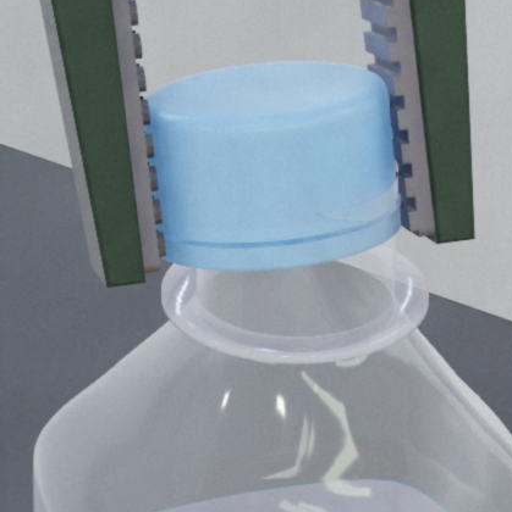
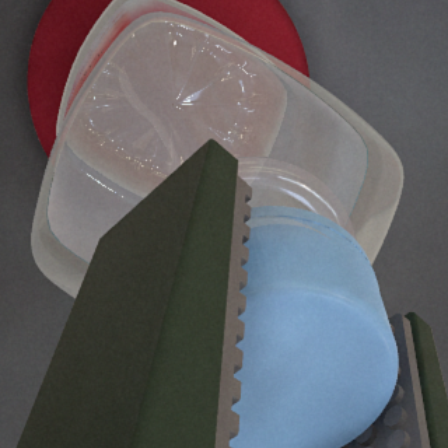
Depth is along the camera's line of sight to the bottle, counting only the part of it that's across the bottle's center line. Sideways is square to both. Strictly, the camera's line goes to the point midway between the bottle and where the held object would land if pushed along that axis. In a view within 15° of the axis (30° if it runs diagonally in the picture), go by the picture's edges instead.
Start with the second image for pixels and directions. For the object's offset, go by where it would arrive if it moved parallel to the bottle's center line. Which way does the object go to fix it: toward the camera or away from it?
Toward the camera, 2.5 mm.

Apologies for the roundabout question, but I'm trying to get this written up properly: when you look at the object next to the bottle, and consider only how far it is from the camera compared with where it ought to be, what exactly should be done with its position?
Move it closer to the camera

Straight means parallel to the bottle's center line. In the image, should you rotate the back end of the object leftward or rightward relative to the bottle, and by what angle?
Rightward, 10°

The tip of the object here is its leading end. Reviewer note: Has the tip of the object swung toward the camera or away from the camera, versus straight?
The tip has swung 9° toward the camera.
